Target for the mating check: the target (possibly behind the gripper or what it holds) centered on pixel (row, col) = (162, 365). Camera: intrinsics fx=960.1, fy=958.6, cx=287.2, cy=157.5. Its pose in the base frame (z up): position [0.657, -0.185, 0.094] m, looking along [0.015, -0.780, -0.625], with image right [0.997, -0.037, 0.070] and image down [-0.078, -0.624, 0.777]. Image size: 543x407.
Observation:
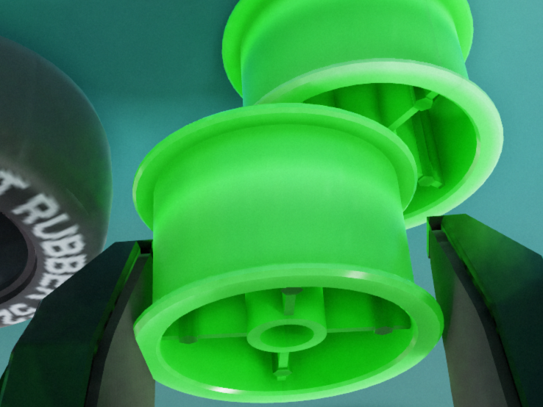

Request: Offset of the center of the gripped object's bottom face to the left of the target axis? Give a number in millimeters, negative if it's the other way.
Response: 11.2

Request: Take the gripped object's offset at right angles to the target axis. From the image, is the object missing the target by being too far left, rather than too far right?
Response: Yes

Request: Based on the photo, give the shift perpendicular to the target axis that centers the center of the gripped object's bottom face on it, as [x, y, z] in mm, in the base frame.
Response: [11.2, -0.1, 0.0]

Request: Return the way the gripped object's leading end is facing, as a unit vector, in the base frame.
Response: [0.00, 0.07, -1.00]

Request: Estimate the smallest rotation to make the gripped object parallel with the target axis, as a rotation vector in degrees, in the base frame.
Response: [-4, 0, 0]

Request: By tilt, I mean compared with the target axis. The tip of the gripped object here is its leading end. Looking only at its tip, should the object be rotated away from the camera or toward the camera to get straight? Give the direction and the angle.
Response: Away from the camera, 4°

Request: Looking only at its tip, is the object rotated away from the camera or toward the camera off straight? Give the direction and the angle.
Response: Toward the camera, 4°
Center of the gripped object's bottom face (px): [275, 187]
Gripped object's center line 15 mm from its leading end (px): [284, 300]
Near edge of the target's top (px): [360, 65]
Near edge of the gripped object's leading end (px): [258, 101]
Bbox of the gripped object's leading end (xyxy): [133, 99, 415, 256]
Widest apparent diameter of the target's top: 280 px
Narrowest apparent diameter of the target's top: 172 px
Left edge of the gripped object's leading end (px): [136, 202]
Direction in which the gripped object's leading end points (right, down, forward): [-0.07, -0.82, 0.57]
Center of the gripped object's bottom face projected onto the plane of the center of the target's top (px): [274, 168]
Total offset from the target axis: 11.2 mm
